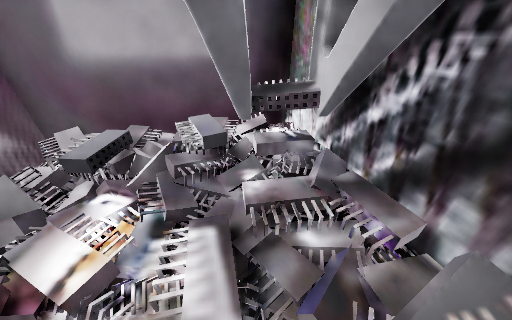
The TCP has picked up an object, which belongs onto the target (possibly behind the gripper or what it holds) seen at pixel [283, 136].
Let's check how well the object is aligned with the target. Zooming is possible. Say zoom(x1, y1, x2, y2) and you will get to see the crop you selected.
zoom(230, 40, 350, 160)
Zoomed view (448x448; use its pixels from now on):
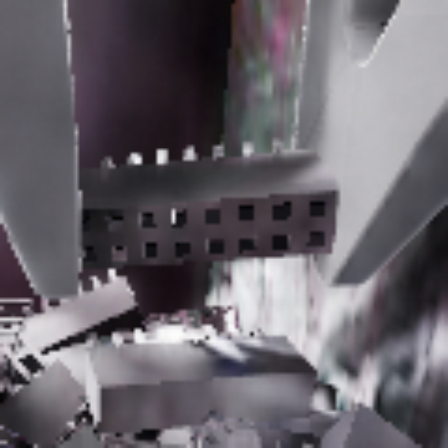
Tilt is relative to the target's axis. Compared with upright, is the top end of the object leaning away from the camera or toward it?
toward
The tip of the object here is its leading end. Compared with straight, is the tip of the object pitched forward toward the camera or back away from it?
The tip is pitched back away from the camera.
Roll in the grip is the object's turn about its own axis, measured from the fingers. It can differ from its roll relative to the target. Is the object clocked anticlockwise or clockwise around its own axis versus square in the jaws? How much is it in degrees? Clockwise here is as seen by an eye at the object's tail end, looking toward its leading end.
12.1 degrees clockwise
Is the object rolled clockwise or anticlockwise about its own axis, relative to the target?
Clockwise
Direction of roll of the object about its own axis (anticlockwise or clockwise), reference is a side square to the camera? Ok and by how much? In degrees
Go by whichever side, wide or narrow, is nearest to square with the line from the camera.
4.0 degrees clockwise
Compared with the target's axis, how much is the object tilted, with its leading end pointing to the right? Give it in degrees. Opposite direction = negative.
6.9
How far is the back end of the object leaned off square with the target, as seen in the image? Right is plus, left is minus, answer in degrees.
-6.9°
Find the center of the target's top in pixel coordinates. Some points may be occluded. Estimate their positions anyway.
(198, 358)
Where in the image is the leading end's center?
(203, 223)
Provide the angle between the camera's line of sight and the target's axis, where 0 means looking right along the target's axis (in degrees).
64.6
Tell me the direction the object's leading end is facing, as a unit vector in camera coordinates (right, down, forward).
[0.15, 0.74, 0.65]
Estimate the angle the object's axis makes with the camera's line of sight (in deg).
65.1
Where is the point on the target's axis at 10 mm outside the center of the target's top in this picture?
(206, 256)
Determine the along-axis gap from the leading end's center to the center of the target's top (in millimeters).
13
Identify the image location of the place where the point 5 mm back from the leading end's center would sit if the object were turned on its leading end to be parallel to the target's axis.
(207, 162)
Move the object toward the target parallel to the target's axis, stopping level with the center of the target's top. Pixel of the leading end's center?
(193, 358)
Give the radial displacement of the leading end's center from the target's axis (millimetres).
0
